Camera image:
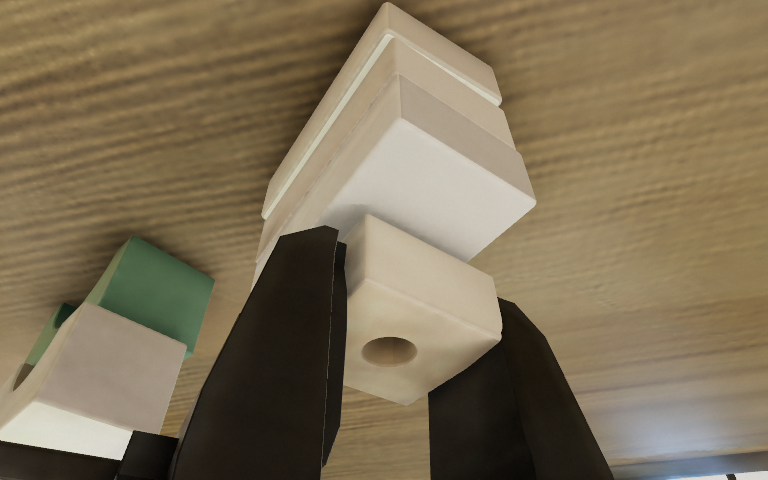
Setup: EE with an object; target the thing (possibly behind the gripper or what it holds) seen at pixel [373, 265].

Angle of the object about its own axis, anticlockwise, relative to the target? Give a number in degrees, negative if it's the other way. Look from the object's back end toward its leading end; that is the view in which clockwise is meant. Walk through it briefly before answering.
Across its leading end, its midline runs from (322, 258) to (445, 312)
Matched to the target, that would run from (322, 258) to (446, 312)
So it's rolled about 1° clockwise
Answer: -1

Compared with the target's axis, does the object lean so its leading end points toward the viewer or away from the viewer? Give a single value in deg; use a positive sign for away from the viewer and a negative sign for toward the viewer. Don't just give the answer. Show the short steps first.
If it were straight, the object would be seen about 51° from end-on
It's seen about 51° from end-on
Its back end leans 51 - 51 = 0°
Answer: 0

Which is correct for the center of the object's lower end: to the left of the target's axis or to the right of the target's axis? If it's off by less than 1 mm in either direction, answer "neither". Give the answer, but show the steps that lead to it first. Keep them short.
Leading end at (388, 287), target at (373, 265)
Gap along the axis ≈ 2.3 mm
Pushed straight on, it lands at (388, 278)
Its miss has a component of 15.0 px to the right
Scale that way ≈ 5.0 px/mm
Offset = 15.0 / 5.0 = 3.0 mm
Answer: Right

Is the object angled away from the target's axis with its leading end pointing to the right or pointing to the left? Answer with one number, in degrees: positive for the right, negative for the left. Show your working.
Leading end at (388, 287)
10 mm back along its center line: (389, 329)
If it were straight, that would be at (388, 329)
The difference has a component of 0.4 px to the right
At about 5.39 px/mm, that's 0.4 / 5.39 = 0.1 mm
Its back end leans asin(0.1 / 10) = 1° that way, so its leading end points to the left
Answer: -1

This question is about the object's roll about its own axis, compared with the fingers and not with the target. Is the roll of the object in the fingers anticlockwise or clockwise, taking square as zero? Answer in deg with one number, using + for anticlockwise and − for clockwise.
-8

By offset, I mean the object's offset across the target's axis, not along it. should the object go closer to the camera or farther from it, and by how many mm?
closer to the camera, 3.8 mm

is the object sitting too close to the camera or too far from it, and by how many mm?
too far from the camera, 3.8 mm

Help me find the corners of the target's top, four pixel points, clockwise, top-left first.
(398, 117), (541, 204), (357, 355), (240, 314)

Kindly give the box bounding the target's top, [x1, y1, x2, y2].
[240, 117, 541, 355]

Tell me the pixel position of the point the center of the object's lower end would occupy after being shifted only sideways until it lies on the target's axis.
(372, 274)
